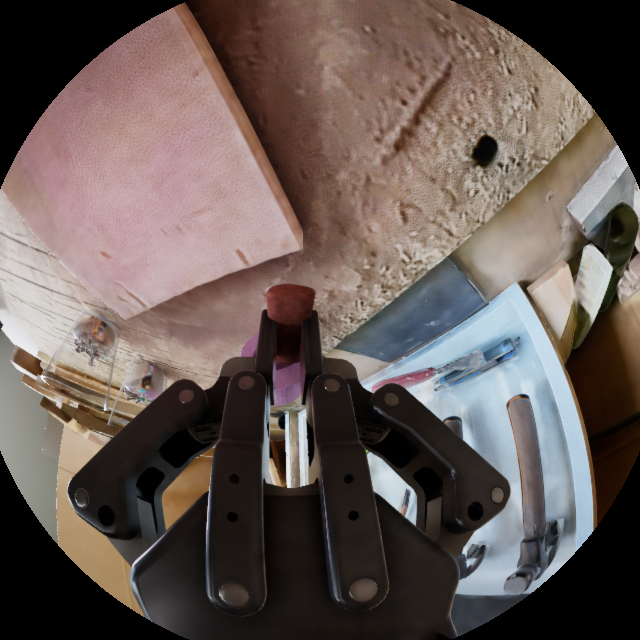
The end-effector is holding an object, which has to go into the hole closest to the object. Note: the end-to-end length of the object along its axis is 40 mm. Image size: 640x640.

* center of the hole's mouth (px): (274, 357)
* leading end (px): (288, 355)
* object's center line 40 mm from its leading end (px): (290, 290)
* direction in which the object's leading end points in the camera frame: [-0.12, 0.75, 0.65]
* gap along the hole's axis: 9.1 mm
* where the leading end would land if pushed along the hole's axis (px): (288, 363)
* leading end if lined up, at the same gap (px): (273, 348)
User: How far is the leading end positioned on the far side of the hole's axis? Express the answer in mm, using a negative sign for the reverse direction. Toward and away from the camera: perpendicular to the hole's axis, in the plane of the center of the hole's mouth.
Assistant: -4.6
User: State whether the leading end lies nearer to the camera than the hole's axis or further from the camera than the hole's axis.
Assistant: nearer
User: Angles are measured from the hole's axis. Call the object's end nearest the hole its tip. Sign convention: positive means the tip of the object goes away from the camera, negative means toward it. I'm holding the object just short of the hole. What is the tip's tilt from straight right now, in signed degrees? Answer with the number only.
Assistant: -12
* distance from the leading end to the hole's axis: 8.7 mm
